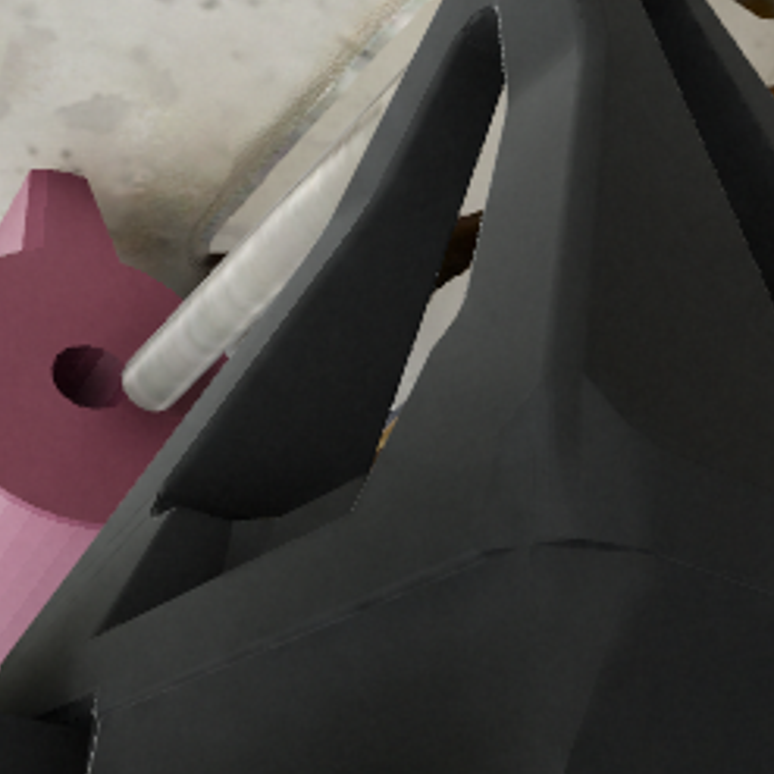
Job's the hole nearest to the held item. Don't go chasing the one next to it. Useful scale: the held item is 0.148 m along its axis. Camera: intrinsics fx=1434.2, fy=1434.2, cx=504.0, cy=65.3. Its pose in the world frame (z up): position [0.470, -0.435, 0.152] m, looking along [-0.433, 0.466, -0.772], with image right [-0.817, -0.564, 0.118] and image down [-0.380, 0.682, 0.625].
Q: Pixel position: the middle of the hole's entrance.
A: (91, 376)

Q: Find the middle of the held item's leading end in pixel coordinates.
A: (144, 389)

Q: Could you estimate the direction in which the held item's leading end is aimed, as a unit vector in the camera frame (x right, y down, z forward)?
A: [-0.63, 0.61, 0.48]

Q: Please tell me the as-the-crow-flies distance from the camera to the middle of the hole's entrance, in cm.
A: 18.7 cm

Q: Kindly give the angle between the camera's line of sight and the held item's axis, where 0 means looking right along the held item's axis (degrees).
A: 43

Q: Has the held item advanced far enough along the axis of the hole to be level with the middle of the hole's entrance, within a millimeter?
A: yes

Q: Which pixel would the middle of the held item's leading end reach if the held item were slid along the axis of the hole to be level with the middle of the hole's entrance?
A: (142, 392)

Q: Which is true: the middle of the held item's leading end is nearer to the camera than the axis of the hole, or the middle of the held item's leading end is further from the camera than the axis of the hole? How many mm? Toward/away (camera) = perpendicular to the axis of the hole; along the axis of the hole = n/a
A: 2.2 mm further

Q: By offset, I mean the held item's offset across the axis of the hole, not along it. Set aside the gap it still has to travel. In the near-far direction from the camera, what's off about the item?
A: It's too far from the camera.

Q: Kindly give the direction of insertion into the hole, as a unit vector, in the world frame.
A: [-0.04, 1.00, 0.00]

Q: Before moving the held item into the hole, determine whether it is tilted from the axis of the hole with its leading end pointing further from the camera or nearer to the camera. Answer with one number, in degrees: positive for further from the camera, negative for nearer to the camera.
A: 1

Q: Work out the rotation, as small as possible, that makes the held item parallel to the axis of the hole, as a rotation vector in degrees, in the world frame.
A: [4, 0, 7]

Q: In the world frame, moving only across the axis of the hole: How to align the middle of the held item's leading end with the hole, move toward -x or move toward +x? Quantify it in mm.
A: 6.6 mm +x

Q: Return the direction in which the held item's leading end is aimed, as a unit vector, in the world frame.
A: [0.08, 0.99, -0.06]

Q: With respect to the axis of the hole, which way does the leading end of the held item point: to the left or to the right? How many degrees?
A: 8° left

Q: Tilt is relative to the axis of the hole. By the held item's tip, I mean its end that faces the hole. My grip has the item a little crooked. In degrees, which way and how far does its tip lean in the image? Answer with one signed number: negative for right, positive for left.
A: 8°

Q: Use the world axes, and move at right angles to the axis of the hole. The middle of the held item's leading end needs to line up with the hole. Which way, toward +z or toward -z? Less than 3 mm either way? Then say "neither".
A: neither
